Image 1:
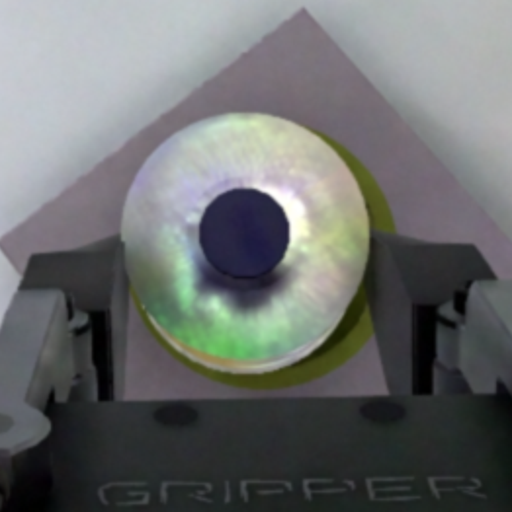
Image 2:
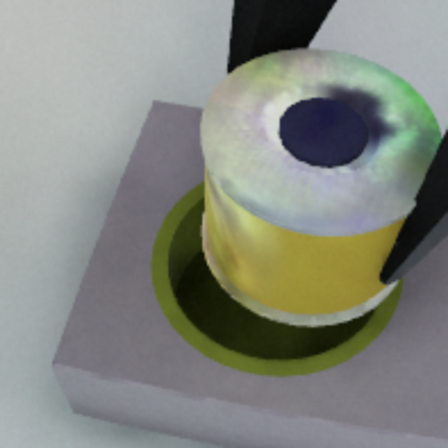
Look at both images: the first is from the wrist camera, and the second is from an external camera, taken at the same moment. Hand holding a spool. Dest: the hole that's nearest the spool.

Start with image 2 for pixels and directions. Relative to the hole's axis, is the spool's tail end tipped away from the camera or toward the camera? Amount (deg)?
away, 1°
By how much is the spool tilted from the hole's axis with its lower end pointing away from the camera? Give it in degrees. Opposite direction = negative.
-1
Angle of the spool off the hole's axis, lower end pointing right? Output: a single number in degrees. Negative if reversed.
-1
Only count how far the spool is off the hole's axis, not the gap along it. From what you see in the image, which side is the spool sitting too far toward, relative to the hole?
The right
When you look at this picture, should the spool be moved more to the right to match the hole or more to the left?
left
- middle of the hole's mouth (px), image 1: (260, 249)
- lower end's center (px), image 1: (244, 261)
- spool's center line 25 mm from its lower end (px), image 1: (244, 236)
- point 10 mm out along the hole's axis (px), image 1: (261, 238)
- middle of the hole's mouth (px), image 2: (277, 260)
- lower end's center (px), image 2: (305, 235)
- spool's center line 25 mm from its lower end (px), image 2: (321, 143)
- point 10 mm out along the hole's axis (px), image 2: (280, 230)
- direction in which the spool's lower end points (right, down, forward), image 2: [-0.14, 0.60, 0.79]
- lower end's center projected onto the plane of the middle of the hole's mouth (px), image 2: (302, 261)
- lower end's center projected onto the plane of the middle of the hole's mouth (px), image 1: (243, 269)
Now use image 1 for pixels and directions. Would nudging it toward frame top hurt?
No
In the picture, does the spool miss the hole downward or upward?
It misses downward in the picture.
